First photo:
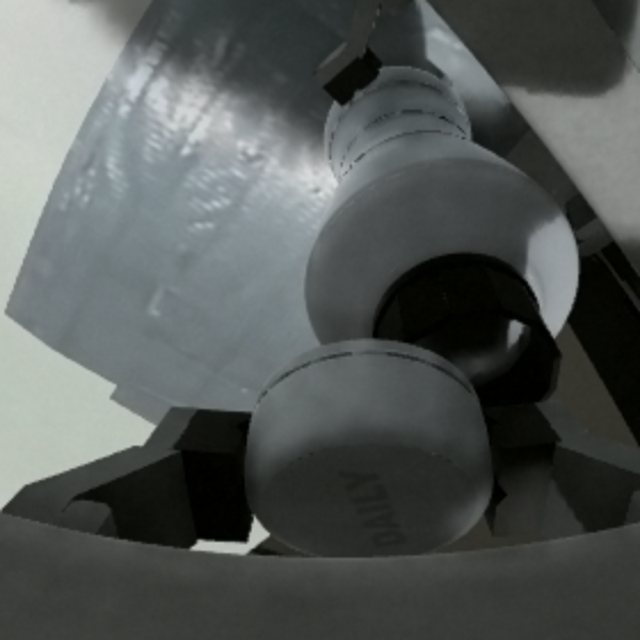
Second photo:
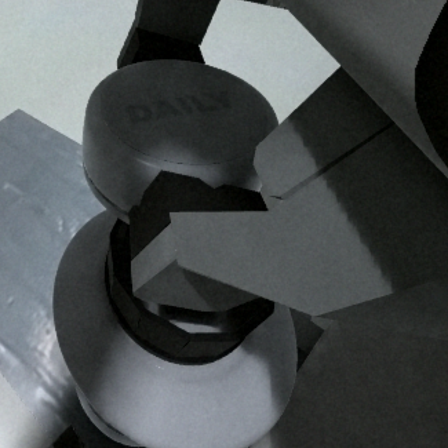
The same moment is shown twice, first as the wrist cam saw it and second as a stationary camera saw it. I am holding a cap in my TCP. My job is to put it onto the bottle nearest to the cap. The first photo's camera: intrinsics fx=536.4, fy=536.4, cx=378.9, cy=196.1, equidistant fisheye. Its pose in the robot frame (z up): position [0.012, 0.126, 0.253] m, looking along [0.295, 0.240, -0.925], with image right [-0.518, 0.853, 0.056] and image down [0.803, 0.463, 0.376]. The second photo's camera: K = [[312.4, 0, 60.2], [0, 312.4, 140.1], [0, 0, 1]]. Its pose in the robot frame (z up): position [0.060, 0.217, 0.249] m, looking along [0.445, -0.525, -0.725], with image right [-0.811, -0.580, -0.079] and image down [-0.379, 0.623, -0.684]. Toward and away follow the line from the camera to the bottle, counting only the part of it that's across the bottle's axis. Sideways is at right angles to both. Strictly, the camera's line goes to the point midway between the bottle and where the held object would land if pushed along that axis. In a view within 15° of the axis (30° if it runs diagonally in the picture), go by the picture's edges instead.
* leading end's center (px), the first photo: (367, 426)
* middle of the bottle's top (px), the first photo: (473, 384)
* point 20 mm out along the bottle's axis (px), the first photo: (497, 466)
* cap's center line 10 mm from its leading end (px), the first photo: (368, 469)
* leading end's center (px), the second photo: (163, 163)
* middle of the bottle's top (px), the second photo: (189, 251)
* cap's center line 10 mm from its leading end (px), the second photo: (170, 134)
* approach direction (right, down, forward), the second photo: [0.08, 0.68, 0.73]
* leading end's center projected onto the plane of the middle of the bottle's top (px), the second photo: (159, 177)
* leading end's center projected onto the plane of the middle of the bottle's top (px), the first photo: (365, 403)
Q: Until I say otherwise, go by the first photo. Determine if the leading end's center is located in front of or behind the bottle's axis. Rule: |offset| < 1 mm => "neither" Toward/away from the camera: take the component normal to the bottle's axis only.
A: neither
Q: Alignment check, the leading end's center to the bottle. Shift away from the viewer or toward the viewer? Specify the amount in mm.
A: 0.1 mm toward
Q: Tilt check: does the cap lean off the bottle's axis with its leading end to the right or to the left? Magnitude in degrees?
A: 0.9 degrees right
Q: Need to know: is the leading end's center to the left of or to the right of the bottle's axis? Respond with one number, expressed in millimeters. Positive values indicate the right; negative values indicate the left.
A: -20.2
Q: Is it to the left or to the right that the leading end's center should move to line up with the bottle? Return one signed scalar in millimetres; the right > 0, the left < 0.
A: 20.2
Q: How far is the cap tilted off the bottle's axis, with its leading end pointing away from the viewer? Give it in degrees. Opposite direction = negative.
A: 0.7
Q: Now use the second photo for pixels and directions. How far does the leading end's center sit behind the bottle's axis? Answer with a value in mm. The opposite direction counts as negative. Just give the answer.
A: 16.6
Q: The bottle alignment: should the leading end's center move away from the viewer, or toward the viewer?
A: toward
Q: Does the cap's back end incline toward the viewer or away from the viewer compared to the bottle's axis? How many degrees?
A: 1.1 degrees away
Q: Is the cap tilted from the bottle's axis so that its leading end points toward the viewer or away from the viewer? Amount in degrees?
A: 1.1 degrees toward
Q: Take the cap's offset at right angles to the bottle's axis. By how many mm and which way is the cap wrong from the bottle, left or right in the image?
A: 11.5 mm left
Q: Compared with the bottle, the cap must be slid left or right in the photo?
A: Right
